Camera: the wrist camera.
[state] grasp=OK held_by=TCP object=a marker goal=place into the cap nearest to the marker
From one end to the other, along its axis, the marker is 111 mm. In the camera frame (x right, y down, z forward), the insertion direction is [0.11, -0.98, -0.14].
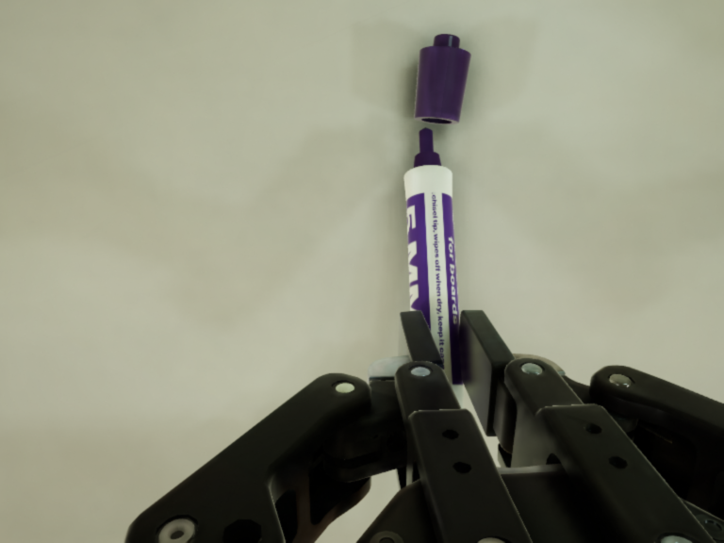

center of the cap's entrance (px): (436, 120)
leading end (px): (425, 127)
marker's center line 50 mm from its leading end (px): (431, 257)
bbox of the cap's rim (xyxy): [421, 118, 451, 123]
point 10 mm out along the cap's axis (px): (433, 148)
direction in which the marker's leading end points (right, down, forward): [-0.01, -0.97, 0.25]
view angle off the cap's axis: 82 degrees
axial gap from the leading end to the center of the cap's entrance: 2.6 mm
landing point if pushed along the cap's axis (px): (426, 120)
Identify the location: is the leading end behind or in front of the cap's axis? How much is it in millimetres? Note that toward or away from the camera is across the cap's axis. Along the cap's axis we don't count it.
Unclear from this view: somewhere between 5.0 mm in front and 5.0 mm behind. A closer look or another angle would help.
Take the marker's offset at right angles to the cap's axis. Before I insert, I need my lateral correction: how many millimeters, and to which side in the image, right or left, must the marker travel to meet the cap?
3.7 mm, right
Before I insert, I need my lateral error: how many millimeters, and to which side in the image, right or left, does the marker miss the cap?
3.7 mm, left
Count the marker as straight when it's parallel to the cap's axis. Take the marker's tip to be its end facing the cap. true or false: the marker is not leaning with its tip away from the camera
false
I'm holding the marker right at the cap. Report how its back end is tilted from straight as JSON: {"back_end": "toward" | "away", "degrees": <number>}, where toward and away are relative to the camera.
{"back_end": "toward", "degrees": 22}
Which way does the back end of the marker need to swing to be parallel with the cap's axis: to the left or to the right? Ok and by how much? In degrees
left, 9 degrees
